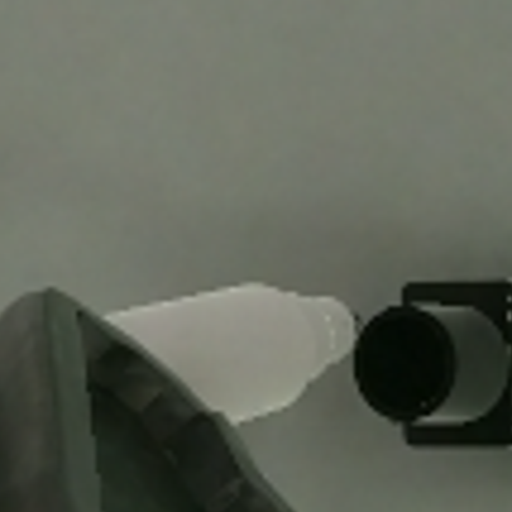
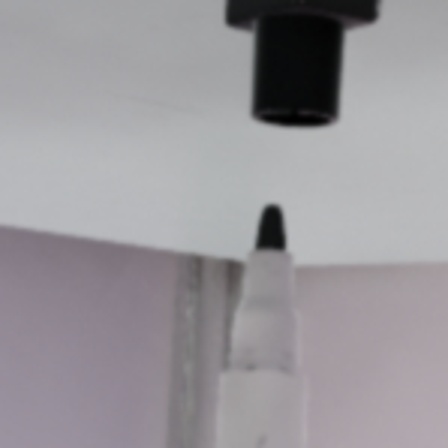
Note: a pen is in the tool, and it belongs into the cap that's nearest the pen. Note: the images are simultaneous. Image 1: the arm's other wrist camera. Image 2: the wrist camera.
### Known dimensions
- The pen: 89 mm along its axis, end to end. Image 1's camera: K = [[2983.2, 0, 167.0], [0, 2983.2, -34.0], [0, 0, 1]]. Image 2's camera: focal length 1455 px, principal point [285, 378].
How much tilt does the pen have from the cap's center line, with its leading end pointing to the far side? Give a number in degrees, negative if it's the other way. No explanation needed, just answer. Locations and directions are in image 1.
5
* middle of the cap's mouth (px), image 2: [294, 119]
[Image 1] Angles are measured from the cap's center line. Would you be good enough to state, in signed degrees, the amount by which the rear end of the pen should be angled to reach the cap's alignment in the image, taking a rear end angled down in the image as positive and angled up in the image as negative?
-6°
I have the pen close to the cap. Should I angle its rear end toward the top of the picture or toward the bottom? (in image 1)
Top
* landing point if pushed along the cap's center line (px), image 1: [402, 324]
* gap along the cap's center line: 9 mm
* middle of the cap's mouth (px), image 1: [403, 363]
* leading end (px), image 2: [272, 205]
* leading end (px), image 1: [352, 322]
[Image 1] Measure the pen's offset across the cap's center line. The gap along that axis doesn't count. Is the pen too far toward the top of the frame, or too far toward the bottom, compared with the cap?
Too far toward the top
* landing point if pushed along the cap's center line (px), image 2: [276, 122]
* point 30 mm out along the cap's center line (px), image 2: [280, 408]
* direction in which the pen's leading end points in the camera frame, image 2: [0.05, -0.99, 0.16]
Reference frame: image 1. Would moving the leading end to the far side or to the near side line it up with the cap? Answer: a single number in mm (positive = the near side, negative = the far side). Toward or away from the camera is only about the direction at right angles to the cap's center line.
0
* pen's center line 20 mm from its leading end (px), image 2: [263, 393]
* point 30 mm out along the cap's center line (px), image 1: [215, 361]
